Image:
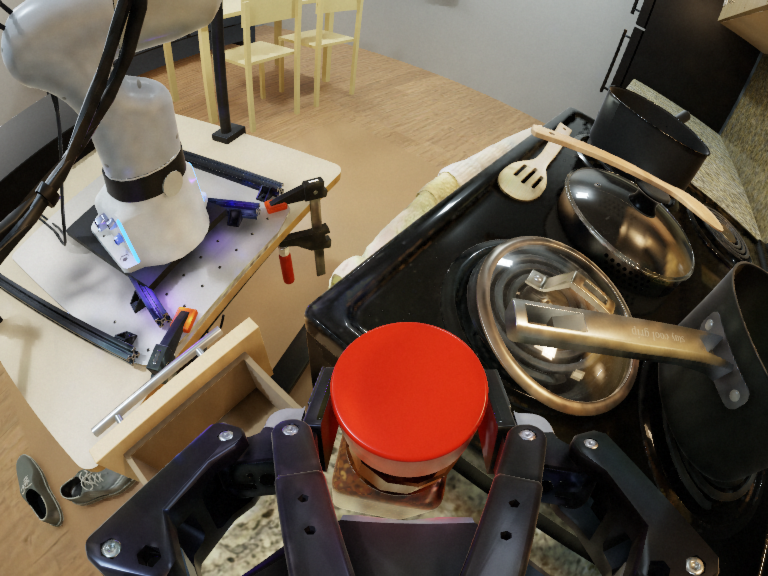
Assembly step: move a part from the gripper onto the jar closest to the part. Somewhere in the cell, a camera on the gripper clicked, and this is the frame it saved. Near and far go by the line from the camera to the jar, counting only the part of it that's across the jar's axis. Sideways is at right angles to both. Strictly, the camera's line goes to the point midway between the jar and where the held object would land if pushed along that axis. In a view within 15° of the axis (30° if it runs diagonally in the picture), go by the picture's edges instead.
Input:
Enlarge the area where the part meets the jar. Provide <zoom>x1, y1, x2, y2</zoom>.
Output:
<zoom>280, 330, 490, 540</zoom>
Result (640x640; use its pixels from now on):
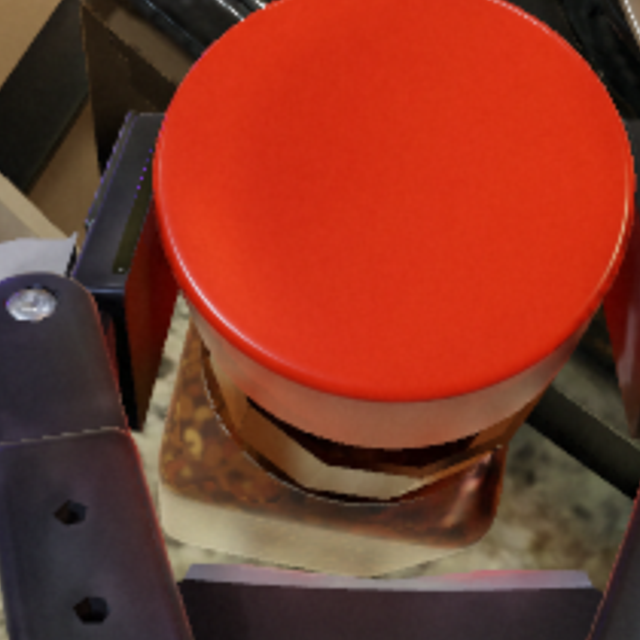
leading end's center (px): (390, 255)
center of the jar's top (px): (396, 304)
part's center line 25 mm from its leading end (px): (394, 181)
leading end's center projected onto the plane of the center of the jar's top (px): (381, 269)
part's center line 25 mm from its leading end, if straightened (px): (428, 185)
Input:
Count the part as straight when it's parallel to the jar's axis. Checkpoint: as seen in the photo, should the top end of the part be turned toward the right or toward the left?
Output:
right
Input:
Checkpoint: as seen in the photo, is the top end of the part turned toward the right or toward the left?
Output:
left
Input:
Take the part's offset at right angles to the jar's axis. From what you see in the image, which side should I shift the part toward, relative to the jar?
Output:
The right
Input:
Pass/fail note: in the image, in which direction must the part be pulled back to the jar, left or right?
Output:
Right
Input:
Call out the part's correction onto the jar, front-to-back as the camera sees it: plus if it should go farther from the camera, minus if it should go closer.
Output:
-3.3 mm
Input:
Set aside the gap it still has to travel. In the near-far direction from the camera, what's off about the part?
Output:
It's too far from the camera.
